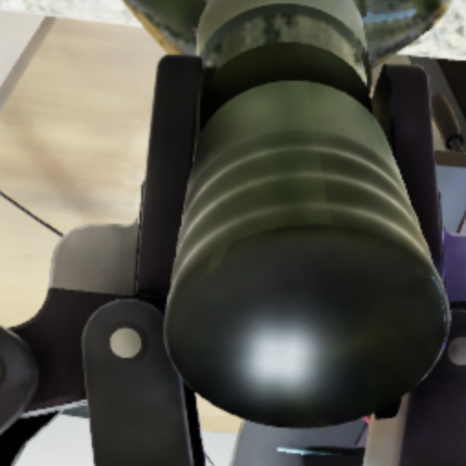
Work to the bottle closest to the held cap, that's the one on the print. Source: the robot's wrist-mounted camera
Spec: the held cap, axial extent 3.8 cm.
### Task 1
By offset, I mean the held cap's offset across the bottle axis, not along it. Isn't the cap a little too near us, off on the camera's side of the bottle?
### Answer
No
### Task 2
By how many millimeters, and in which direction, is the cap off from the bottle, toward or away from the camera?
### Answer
5.9 mm away from the camera
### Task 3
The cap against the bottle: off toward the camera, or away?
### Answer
away
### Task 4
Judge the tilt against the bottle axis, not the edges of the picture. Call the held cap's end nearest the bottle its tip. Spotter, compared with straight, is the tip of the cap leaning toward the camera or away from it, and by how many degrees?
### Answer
Away from the camera, 9°
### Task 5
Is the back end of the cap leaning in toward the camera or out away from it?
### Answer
toward
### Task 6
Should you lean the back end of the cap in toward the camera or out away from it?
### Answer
away
